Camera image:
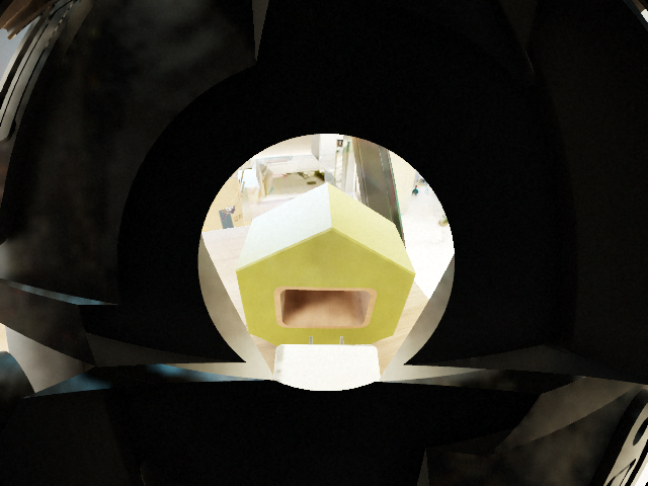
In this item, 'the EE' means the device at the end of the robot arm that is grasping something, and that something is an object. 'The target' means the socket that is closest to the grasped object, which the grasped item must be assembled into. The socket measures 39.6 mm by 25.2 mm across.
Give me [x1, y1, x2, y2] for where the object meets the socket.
[220, 230, 410, 420]
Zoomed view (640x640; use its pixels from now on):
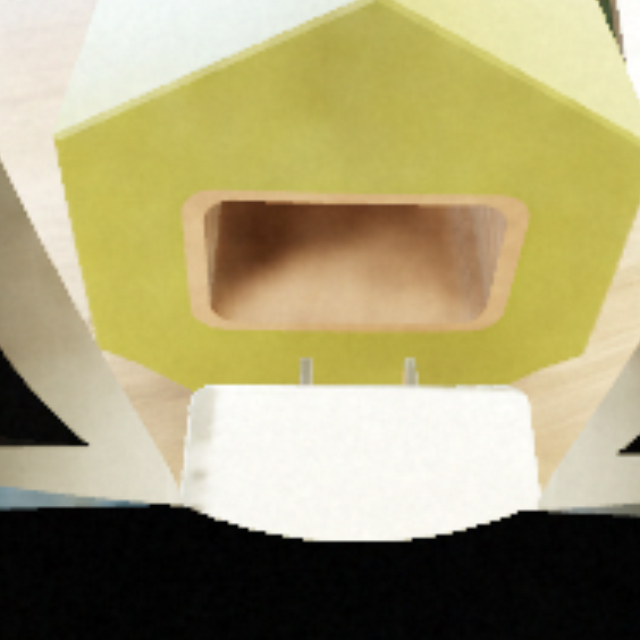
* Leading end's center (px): [357, 369]
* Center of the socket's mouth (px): [352, 268]
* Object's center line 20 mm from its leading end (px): [359, 517]
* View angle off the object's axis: 59°
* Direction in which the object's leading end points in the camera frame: [-0.01, -0.63, 0.78]
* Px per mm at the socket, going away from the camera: 4.8
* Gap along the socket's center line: 16.5 mm
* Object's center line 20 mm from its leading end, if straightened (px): [363, 512]
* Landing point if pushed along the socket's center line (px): [353, 270]

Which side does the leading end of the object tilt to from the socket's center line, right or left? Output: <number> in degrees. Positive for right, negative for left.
1

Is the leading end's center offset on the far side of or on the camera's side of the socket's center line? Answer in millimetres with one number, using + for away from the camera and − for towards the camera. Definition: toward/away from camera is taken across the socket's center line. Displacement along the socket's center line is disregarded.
0.4

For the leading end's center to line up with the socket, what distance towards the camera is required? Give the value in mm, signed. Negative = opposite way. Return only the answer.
0.4

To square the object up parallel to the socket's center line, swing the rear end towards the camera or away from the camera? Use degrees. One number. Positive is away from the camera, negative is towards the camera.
-4

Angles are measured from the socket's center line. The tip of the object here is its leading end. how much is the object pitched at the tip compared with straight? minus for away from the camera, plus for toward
+4°

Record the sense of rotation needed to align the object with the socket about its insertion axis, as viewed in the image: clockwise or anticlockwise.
clockwise

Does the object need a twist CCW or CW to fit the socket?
It needs a 2° twist CW.
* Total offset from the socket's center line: 0.4 mm
